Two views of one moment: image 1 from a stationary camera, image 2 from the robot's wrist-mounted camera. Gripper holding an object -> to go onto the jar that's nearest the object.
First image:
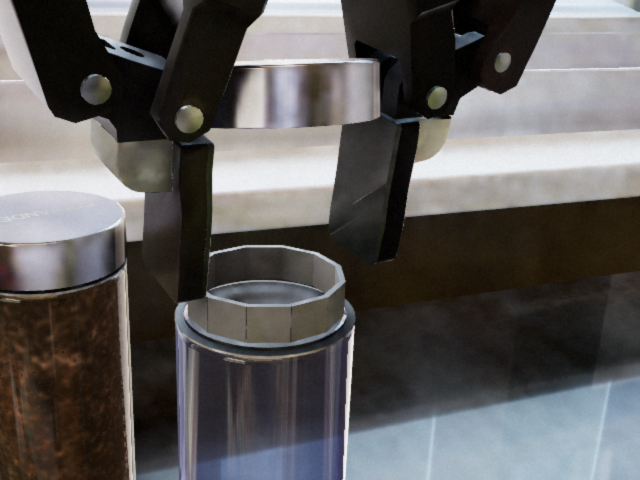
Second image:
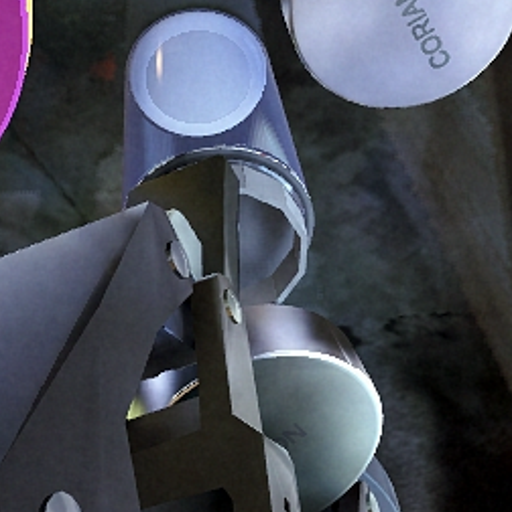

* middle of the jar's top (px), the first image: [266, 273]
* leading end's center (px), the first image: [282, 119]
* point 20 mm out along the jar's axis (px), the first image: [268, 192]
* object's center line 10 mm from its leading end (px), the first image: [280, 73]
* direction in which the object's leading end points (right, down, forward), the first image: [0.03, 0.97, 0.22]
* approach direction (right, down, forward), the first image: [-0.04, 0.93, 0.36]
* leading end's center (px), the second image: [245, 400]
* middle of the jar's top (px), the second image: [222, 259]
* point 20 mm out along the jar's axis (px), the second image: [230, 324]
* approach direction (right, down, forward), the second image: [-0.13, -0.53, 0.84]
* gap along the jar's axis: 37 mm
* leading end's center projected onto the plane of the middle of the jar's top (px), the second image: [227, 269]
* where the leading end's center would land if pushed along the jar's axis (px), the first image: [278, 271]
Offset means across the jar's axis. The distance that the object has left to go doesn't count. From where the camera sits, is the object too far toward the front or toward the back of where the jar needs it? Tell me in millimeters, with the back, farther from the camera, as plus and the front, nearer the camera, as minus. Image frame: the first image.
+1 mm
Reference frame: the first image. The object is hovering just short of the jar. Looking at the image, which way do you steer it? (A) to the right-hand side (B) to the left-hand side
B
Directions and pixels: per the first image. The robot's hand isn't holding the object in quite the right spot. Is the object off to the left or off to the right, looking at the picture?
It's off to the right.
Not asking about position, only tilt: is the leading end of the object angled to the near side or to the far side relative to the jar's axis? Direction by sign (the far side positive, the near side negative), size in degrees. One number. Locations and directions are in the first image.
-8.0
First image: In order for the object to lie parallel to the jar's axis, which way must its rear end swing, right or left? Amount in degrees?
3.7 degrees right
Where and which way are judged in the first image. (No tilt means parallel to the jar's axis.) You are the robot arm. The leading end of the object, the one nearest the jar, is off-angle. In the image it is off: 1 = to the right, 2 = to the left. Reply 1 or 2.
1
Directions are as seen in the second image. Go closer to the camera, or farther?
Closer.
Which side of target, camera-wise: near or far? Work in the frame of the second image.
Far.
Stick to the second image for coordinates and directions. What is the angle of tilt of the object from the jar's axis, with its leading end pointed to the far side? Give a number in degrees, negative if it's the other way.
+2.5
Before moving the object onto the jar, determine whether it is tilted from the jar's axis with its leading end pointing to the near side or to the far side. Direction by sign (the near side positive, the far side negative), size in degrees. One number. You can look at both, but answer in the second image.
-2.5
